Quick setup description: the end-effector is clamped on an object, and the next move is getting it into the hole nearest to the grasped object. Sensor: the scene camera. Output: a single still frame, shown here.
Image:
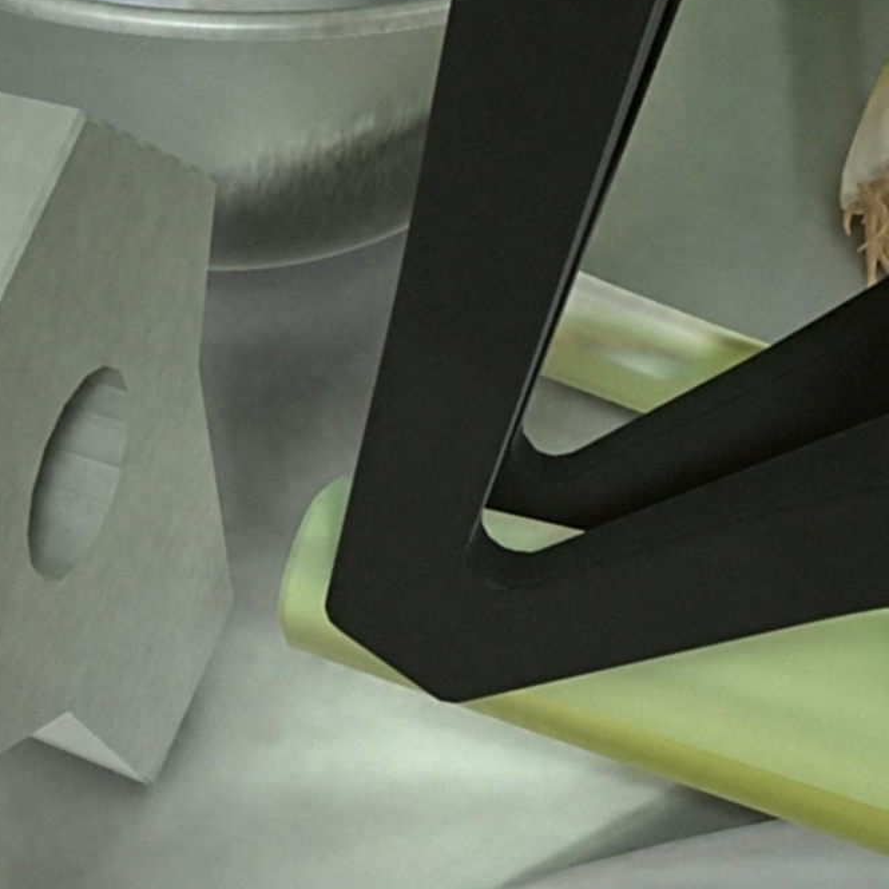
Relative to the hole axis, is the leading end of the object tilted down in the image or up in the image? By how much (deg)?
0°
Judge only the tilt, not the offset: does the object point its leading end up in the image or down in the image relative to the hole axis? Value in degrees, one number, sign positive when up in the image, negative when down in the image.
0
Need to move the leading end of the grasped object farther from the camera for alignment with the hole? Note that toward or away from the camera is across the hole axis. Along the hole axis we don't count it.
no
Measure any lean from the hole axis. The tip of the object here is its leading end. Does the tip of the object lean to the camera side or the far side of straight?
It leans to the camera side, by 2°.
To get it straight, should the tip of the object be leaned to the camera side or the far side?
Lean it 2° to the far side.
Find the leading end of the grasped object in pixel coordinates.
(299, 552)
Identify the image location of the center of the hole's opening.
(81, 478)
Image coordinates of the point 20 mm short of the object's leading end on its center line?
(511, 622)
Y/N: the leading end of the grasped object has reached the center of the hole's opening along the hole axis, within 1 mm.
no
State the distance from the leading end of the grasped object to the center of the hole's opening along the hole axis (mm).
23
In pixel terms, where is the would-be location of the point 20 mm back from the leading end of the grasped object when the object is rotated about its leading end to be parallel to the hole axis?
(511, 621)
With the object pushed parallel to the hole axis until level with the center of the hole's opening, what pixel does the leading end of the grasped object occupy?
(88, 482)
